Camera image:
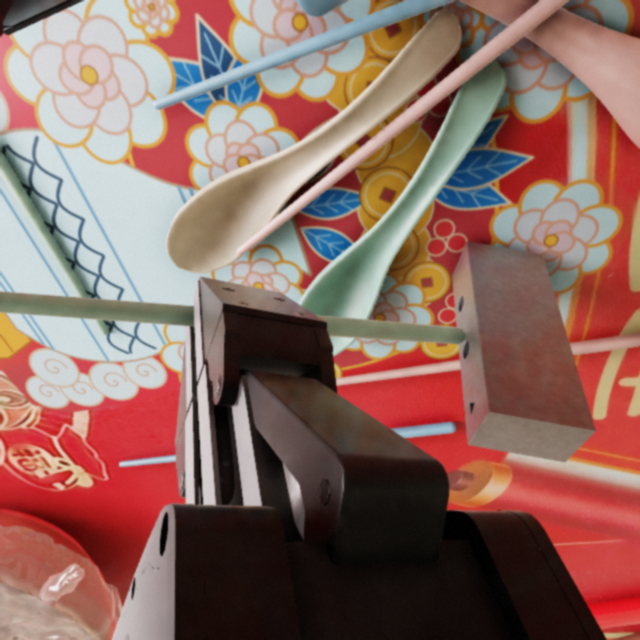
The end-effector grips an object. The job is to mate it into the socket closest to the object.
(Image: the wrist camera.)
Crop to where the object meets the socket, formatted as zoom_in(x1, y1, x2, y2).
zoom_in(390, 290, 490, 390)
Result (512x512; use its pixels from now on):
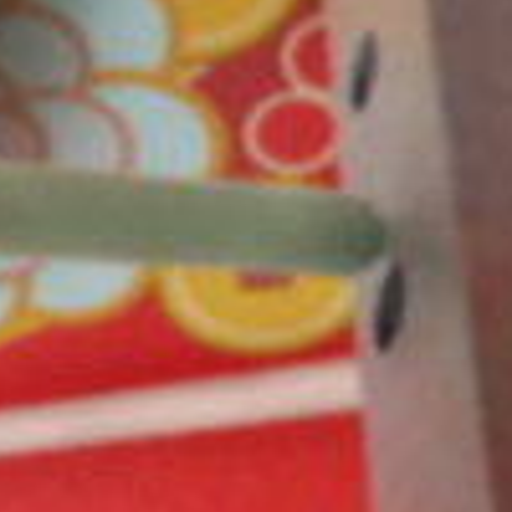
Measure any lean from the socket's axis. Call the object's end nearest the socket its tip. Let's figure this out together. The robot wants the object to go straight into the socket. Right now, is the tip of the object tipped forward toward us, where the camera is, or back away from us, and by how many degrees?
Back away from us, 30 degrees.
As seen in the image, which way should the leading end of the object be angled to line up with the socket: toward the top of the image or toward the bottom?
bottom
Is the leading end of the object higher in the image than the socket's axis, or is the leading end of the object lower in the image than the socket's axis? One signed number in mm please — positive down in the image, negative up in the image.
-5
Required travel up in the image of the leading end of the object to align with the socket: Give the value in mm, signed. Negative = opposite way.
-5
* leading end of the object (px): (370, 236)
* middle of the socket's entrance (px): (389, 309)
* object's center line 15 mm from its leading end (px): (226, 225)
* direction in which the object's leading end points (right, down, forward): [0.86, 0.07, 0.50]
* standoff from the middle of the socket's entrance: 3 mm
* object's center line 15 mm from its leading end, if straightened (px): (181, 202)
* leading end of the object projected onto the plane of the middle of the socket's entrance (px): (403, 242)
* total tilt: 30 degrees
